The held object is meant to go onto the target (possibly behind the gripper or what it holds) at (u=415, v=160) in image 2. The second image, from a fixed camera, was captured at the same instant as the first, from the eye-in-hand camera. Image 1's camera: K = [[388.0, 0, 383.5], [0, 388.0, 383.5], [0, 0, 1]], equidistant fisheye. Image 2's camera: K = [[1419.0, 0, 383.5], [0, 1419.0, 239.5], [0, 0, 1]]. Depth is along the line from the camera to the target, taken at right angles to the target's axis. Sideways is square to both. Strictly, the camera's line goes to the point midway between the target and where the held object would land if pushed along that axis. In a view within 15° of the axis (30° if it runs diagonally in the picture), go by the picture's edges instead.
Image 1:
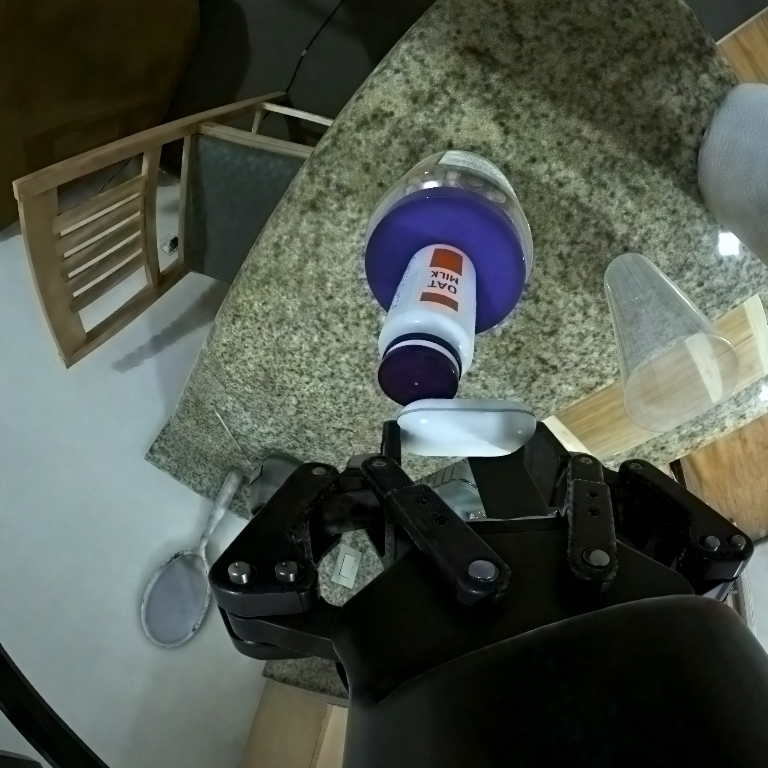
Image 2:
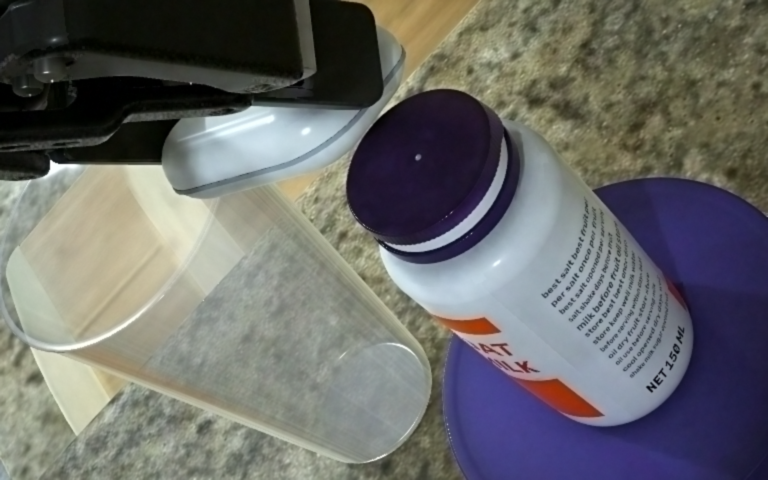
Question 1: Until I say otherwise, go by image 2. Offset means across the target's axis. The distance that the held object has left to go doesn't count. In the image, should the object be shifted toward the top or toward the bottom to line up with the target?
Toward the top
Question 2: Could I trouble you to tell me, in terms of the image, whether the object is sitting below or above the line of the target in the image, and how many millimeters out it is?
Below, 14.3 mm
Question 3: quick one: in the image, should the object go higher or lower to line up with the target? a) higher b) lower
a
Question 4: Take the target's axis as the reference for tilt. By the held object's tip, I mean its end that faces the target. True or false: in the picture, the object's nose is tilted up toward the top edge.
False
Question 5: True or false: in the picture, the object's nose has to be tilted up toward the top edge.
True
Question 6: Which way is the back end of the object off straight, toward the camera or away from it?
Away from the camera, by 22°.
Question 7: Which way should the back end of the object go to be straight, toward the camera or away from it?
Toward the camera, by 22°.
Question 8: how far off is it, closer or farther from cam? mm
farther, 18.4 mm
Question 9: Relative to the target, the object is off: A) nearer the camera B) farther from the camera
B
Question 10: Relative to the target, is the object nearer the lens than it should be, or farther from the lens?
Farther
